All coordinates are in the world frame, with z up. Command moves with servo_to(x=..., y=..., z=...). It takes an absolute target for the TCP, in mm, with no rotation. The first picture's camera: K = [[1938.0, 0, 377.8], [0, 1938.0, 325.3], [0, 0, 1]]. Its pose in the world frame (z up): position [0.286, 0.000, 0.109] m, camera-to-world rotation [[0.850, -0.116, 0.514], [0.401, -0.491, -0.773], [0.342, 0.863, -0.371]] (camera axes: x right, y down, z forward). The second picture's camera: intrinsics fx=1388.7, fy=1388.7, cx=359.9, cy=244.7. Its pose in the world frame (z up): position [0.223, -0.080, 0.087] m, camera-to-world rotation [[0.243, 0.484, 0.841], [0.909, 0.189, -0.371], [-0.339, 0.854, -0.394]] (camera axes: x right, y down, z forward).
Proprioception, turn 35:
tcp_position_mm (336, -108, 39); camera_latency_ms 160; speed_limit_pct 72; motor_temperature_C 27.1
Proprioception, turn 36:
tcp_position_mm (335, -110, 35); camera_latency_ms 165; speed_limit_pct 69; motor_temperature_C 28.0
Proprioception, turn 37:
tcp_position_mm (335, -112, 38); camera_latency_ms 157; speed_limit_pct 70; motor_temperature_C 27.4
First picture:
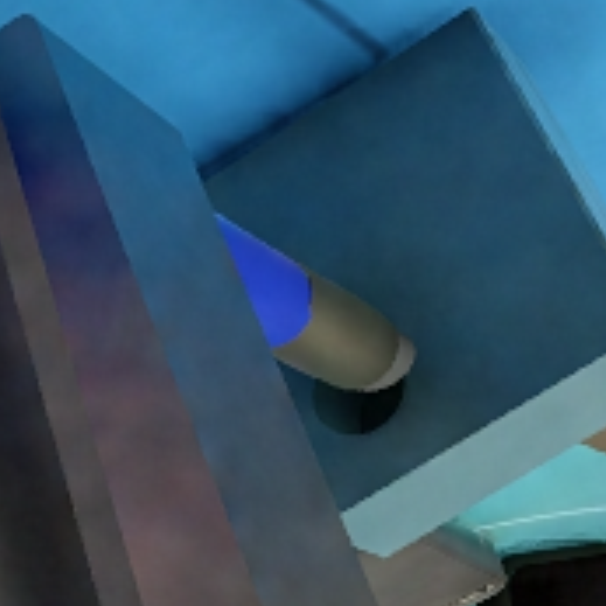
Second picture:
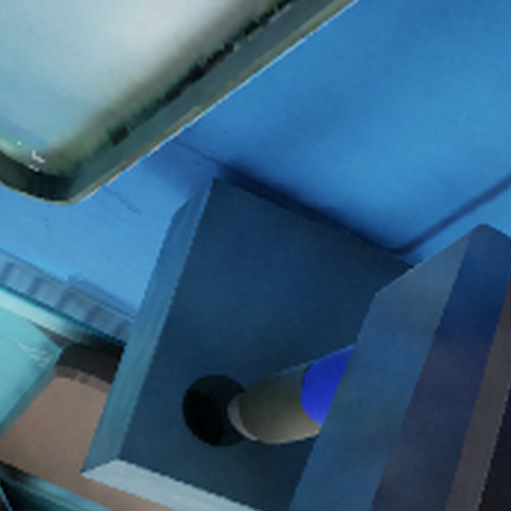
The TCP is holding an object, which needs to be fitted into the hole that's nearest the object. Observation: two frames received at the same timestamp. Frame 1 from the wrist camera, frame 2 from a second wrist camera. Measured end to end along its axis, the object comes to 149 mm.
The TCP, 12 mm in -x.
servo_to(x=323, y=-112, z=38)
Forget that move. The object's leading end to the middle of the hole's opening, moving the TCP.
servo_to(x=335, y=-117, z=39)
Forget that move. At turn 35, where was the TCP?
(336, -108, 39)
